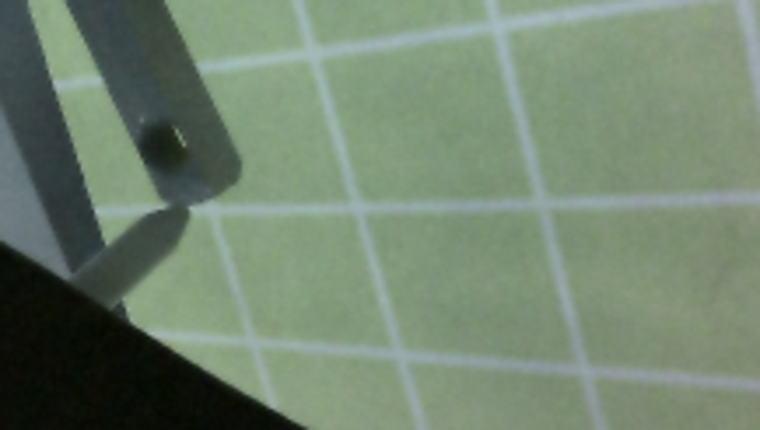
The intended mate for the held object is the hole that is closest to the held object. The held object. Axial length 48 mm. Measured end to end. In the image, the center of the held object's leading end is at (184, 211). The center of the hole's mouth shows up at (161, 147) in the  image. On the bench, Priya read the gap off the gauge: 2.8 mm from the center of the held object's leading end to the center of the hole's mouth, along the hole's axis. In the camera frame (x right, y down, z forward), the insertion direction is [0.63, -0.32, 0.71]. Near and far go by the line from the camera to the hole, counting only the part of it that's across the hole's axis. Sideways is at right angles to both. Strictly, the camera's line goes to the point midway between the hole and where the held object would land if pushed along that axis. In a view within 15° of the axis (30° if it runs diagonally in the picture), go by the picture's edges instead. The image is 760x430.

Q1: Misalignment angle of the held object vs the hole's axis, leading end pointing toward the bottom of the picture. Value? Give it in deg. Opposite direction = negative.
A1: -6

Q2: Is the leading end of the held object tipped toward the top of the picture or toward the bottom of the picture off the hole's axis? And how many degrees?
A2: Up, 6 degrees

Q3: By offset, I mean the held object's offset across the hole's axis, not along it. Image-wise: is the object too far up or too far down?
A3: Too far down

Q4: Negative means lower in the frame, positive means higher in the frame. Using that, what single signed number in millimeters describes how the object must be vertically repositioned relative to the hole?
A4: +7.7 mm

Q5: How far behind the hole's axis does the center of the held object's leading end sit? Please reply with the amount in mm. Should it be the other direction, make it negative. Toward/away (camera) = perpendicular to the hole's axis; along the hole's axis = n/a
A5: -0.7

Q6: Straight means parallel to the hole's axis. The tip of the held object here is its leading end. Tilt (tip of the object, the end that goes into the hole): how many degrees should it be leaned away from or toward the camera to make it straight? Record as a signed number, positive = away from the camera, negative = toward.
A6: -3°

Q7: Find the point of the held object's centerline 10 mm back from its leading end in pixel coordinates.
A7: (135, 254)

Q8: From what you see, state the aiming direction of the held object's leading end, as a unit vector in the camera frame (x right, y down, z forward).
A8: [0.54, -0.38, 0.75]

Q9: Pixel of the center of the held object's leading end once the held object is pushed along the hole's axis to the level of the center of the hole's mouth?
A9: (199, 201)

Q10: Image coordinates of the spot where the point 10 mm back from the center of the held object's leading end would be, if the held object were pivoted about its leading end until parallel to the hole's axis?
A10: (127, 248)
